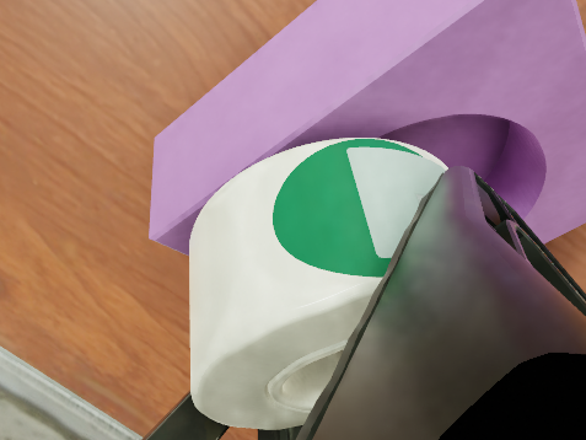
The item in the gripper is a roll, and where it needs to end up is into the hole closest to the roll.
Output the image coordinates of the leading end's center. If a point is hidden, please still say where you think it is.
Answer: (330, 237)
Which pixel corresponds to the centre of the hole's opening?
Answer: (421, 218)
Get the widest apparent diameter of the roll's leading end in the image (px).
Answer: 276 px
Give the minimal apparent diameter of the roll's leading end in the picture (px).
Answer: 163 px
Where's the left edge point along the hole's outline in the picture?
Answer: (301, 258)
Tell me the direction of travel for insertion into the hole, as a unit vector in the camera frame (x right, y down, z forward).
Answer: [-0.21, -0.75, 0.62]
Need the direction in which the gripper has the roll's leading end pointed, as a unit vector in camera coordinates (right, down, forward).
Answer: [-0.21, -0.76, 0.62]
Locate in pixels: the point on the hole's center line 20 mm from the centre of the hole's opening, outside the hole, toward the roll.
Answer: (456, 299)
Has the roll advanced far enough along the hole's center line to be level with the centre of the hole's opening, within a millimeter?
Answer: no
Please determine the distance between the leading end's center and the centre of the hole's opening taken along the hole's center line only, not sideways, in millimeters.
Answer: 3 mm
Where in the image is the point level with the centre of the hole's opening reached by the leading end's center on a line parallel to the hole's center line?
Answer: (327, 225)
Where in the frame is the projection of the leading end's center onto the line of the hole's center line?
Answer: (426, 229)
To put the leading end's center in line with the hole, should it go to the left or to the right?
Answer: right
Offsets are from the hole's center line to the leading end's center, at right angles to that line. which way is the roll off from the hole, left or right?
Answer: left
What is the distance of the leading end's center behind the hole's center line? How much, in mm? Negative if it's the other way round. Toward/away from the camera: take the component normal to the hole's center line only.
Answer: -8
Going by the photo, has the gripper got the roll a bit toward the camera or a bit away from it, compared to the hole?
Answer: A bit toward the camera, 8 mm.
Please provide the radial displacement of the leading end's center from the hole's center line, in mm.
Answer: 21 mm
